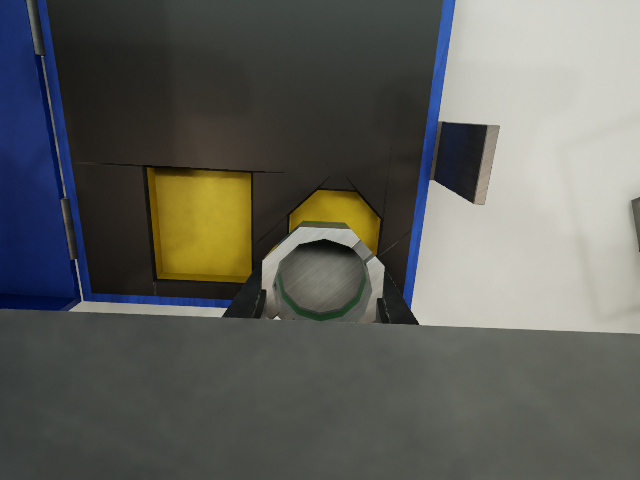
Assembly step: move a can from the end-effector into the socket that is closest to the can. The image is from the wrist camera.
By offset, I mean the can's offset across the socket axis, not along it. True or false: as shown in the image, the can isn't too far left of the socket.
False
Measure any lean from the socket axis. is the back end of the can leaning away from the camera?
no
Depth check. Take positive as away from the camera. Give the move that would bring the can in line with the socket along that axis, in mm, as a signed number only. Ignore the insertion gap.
-6
